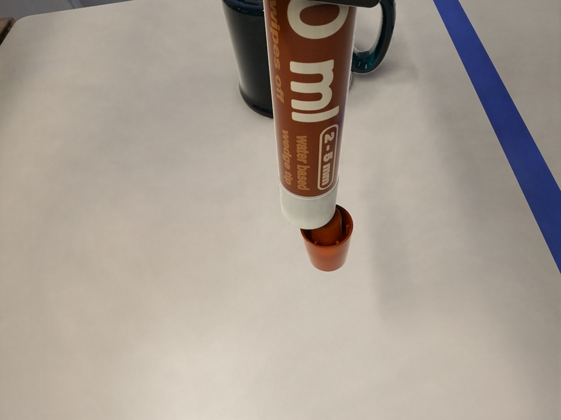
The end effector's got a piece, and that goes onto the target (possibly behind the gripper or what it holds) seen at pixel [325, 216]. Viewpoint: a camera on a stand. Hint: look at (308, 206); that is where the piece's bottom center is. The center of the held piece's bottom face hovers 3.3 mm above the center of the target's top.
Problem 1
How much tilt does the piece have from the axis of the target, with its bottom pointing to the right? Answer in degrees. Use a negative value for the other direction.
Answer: -4
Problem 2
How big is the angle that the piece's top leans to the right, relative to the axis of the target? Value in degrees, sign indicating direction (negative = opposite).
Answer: +4
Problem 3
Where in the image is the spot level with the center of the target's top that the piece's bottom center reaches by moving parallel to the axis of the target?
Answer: (308, 212)
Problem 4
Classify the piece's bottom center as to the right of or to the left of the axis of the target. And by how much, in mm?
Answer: Left, 5.5 mm
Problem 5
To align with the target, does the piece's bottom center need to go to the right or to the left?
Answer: Right
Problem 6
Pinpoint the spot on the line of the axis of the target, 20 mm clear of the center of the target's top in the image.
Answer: (324, 179)
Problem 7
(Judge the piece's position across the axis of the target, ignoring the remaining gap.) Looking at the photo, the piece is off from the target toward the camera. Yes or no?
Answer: No
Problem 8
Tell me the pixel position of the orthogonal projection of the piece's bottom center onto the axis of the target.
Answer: (325, 210)
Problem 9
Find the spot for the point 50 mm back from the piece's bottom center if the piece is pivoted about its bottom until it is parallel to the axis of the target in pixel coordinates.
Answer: (293, 80)
